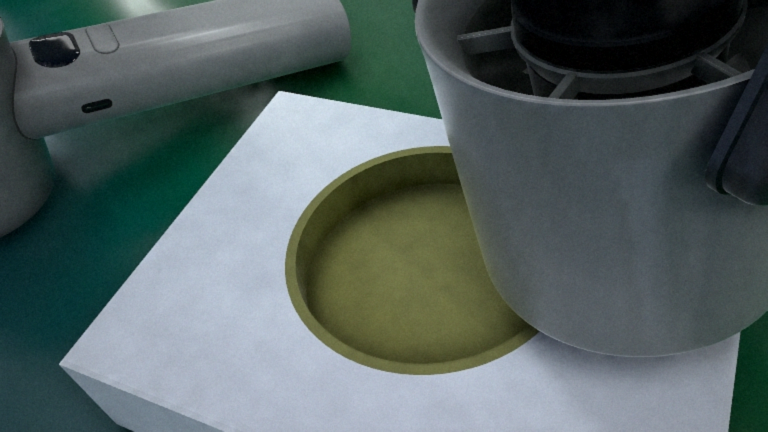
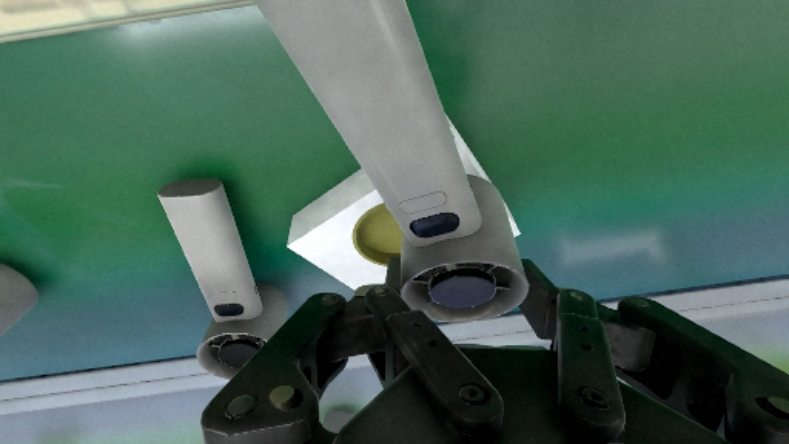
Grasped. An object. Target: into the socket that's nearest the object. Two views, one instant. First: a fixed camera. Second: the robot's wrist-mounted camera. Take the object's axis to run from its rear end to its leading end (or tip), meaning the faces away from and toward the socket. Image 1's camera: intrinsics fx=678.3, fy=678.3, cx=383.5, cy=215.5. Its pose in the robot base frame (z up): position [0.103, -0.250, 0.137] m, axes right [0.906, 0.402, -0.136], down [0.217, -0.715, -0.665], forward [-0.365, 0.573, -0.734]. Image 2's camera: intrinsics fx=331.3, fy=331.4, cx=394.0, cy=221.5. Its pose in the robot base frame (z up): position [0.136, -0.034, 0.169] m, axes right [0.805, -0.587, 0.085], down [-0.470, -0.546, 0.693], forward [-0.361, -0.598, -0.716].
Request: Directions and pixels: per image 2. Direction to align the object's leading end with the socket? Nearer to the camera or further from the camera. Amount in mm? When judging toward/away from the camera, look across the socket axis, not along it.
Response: further, 22 mm
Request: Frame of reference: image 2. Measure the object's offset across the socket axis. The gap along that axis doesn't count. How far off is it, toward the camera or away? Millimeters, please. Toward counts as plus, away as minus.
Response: +22 mm
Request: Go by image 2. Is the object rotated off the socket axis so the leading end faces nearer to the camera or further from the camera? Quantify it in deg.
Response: nearer, 4 degrees
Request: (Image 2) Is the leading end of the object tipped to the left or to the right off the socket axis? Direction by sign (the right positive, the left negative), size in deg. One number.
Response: +7
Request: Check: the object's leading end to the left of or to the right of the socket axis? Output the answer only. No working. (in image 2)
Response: right
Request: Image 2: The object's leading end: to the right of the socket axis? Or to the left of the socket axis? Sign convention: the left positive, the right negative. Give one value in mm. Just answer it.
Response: -33
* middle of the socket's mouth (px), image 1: (426, 244)
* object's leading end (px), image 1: (628, 233)
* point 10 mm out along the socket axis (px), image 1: (422, 213)
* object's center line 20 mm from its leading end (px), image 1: (626, 156)
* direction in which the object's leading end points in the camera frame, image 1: [0.26, 0.68, 0.69]
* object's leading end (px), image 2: (451, 209)
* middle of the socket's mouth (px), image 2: (401, 236)
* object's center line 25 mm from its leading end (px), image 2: (456, 245)
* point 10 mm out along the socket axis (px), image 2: (402, 248)
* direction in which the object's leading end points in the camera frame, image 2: [0.02, -0.76, 0.65]
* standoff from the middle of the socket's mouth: 9 mm
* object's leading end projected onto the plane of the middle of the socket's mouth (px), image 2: (448, 199)
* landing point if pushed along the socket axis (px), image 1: (622, 262)
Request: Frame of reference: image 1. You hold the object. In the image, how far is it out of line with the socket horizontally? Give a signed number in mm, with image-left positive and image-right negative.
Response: -40 mm
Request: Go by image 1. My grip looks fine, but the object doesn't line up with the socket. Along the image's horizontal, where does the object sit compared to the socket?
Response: To the right of it.
